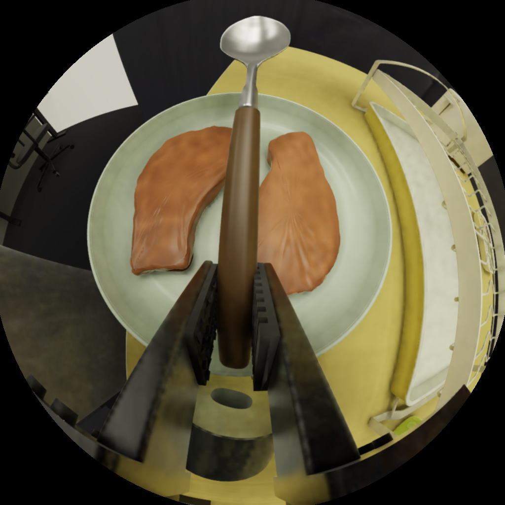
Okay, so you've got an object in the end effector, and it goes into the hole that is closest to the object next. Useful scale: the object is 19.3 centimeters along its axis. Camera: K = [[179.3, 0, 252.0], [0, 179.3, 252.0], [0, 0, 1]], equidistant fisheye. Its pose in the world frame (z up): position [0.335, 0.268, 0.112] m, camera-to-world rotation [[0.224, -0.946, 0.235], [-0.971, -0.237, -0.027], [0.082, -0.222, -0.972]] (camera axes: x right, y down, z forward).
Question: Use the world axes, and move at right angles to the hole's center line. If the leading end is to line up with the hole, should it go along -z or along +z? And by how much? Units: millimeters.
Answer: 2.5 mm +z
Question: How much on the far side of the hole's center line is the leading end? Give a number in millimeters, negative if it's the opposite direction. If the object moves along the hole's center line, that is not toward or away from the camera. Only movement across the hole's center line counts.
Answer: 2.3
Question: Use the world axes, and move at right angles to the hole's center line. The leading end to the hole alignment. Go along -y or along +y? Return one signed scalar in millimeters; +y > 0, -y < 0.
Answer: -2.1
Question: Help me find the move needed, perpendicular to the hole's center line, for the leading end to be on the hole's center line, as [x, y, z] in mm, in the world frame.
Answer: [0.0, -2.1, 2.5]
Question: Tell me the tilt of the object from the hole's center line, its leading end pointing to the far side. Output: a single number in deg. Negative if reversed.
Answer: 21
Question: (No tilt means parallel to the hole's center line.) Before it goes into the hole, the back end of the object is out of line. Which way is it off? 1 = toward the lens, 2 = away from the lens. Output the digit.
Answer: 1
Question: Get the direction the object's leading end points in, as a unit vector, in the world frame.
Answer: [-0.92, -0.19, -0.34]
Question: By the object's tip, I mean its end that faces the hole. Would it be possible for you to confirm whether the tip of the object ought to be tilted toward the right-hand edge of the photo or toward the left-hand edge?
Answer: It ought to be tilted toward the left-hand edge.
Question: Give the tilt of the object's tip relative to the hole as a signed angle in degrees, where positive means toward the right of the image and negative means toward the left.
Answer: +9°
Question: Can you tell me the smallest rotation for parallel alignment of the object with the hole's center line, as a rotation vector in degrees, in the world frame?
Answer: [0, 20, -11]
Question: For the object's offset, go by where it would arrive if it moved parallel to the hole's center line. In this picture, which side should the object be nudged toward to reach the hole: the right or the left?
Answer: It should be nudged toward the right.
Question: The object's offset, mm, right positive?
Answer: -2.3 mm
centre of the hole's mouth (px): (231, 398)
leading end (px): (234, 364)
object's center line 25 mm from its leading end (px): (235, 314)
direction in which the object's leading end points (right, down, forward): [-0.05, 0.99, 0.12]
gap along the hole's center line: 16.6 mm
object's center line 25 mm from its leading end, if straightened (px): (247, 309)
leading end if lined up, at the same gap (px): (239, 367)
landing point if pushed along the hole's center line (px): (227, 394)
